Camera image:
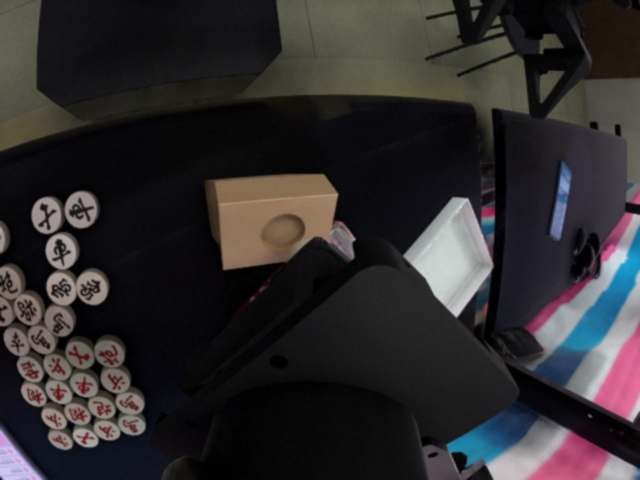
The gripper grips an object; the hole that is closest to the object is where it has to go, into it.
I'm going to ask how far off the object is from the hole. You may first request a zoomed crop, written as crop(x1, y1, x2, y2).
crop(250, 180, 370, 300)
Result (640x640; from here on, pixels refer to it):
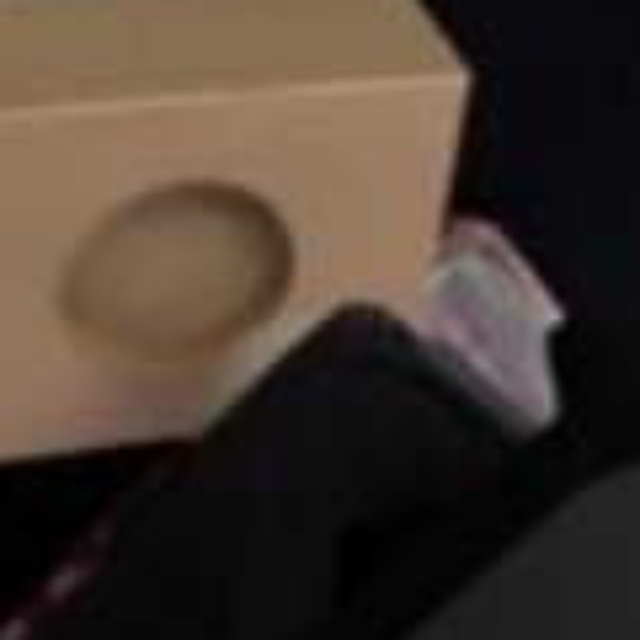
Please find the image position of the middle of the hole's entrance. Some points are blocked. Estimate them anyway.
(176, 284)
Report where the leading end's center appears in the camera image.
(319, 414)
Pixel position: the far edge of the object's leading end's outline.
(356, 506)
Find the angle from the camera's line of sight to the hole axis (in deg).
42°
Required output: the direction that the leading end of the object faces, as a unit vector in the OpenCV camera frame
[-0.18, -0.55, 0.81]
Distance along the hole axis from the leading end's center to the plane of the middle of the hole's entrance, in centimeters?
2.64 cm
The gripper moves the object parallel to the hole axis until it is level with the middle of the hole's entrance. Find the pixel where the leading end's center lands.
(244, 255)
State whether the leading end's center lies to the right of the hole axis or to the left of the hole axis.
right
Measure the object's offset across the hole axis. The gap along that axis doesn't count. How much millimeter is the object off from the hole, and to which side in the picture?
8.2 mm to the right
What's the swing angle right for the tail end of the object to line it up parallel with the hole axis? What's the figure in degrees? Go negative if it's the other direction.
7
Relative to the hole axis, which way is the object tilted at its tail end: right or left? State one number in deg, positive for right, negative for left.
-7
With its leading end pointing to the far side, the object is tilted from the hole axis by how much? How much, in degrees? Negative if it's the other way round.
10
